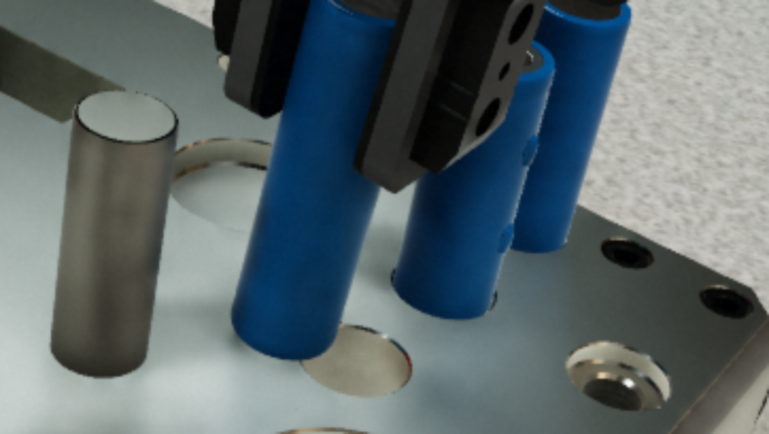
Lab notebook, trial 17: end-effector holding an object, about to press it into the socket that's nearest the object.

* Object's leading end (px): (282,327)
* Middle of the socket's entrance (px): (355,360)
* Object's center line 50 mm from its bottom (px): (353,73)
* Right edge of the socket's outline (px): (409,371)
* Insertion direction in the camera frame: [-0.18, 0.81, 0.56]
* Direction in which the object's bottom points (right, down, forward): [-0.24, 0.79, 0.57]
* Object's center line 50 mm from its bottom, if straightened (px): (334,66)
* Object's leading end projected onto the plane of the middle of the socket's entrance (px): (280,336)
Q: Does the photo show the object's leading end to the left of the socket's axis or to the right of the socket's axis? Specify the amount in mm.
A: Left, 13.0 mm
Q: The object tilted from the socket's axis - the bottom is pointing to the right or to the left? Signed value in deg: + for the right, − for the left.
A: -3
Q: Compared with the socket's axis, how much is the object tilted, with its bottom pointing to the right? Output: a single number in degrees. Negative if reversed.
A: -3
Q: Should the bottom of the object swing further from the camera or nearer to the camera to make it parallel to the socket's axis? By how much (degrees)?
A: Nearer, 1 deg
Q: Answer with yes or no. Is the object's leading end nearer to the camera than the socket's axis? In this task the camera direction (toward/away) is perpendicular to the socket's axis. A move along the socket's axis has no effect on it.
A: No
